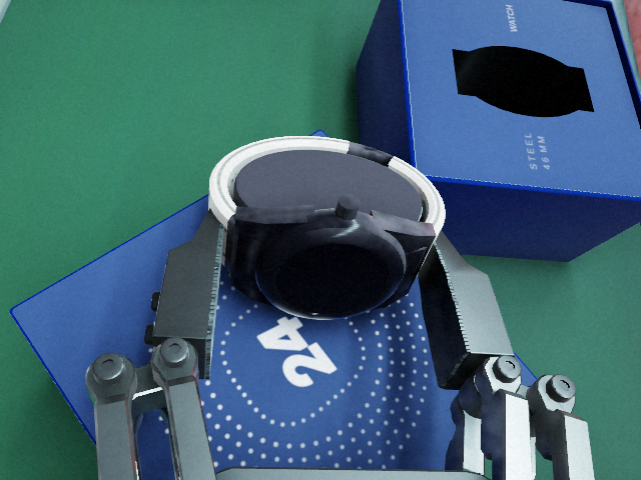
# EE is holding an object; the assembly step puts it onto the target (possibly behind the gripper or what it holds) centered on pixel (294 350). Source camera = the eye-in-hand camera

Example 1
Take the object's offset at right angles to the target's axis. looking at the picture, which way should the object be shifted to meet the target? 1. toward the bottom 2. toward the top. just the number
1

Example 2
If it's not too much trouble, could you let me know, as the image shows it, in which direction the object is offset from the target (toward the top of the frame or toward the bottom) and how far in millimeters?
Toward the top of the frame, 11 mm

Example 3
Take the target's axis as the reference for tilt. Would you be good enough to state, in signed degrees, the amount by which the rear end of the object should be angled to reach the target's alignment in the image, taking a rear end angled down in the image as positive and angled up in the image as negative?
+20°

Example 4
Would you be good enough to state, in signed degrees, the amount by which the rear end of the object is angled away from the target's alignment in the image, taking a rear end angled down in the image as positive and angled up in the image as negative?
-20°

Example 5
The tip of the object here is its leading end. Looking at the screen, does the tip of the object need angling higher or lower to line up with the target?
Higher

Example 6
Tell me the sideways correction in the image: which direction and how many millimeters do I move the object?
Left, 6 mm
